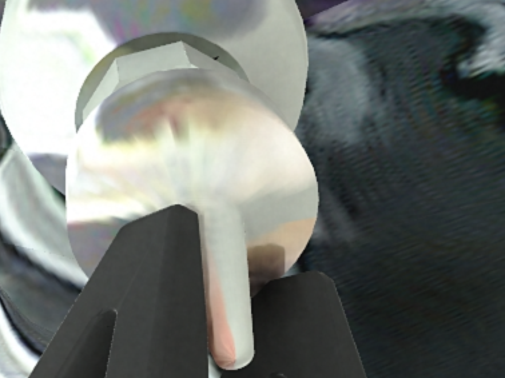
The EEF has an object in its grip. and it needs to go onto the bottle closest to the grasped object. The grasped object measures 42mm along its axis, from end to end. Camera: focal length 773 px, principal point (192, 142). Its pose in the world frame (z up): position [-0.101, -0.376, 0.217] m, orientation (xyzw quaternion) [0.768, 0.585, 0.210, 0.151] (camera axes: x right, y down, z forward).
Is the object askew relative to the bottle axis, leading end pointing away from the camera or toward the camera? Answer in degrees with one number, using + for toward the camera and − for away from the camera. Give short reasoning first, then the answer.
If it were straight, the object would be seen about 32° from end-on
It's seen about 32° from end-on
Its rear end leans 32 - 32 = 0°
Final answer: 0
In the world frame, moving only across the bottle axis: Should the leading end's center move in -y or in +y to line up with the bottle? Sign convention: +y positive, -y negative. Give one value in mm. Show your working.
Move right ≈ -0.4 mm, along [0.02, 1.00, 0.00]
Move away from the camera ≈ 2.8 mm, along [1.00, -0.02, 0.00]
y: -0.4 × 1.0 + 2.8 × -0.02 = -0.5 mm
Final answer: -0.5
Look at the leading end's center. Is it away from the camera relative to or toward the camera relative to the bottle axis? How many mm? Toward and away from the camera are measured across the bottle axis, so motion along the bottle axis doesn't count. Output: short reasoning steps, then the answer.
Leading end at (182, 173), bottle at (173, 145)
Gap along the axis ≈ 14.1 mm
Pushed straight on, it lands at (171, 131)
Its miss has a component of 13.7 px toward the camera
Scale that way ≈ 4.92 px/mm
Offset = 13.7 / 4.92 = 2.8 mm
Final answer: toward, 2.8 mm
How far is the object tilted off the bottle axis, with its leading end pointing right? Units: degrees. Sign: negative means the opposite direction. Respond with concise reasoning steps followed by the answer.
Leading end at (182, 173)
30 mm back along its center line: (217, 293)
If it were straight, that would be at (214, 294)
The difference has a component of 2.3 px right
At about 7.9 px/mm, that's 2.3 / 7.9 = 0.3 mm
Its rear end leans asin(0.3 / 30) = 1° that way, so its leading end points left
Final answer: -1
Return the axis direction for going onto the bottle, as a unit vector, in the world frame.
[0.00, 0.00, -1.00]
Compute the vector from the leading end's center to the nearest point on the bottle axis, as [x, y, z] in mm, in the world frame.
[2.8, -0.4, 0.0]
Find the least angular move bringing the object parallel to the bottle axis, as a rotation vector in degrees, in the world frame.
[1, 0, 0]
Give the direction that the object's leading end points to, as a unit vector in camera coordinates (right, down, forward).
[-0.16, -0.48, 0.87]
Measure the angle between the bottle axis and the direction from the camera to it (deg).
30°
